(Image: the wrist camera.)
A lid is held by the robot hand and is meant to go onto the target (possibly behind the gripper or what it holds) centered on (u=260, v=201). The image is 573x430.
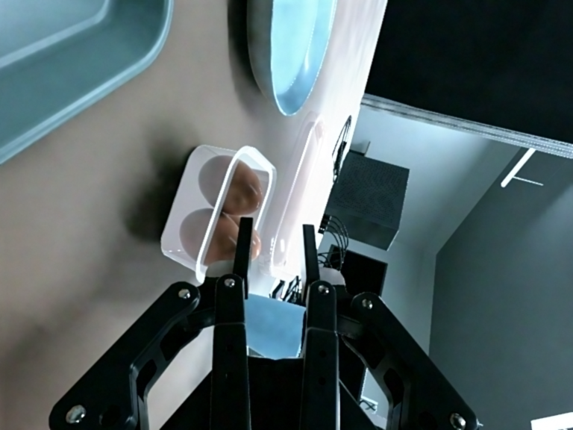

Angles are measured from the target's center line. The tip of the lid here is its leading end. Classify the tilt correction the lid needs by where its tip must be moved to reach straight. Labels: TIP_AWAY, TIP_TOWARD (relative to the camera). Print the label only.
TIP_TOWARD

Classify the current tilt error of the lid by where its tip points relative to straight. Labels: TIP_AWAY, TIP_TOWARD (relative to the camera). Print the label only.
TIP_AWAY

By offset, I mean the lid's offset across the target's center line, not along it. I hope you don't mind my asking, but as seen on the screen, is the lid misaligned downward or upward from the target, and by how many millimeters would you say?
Upward, 5.6 mm

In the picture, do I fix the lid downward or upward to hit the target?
Fix it downward in the picture.

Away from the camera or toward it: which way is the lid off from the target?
toward

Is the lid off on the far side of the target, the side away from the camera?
No

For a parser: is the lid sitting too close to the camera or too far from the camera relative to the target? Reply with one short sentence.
It is too close to the camera.

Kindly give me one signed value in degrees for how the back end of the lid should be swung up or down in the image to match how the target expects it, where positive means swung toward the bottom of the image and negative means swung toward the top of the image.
+3.0°

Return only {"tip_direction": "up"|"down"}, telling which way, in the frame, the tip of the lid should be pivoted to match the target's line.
{"tip_direction": "up"}
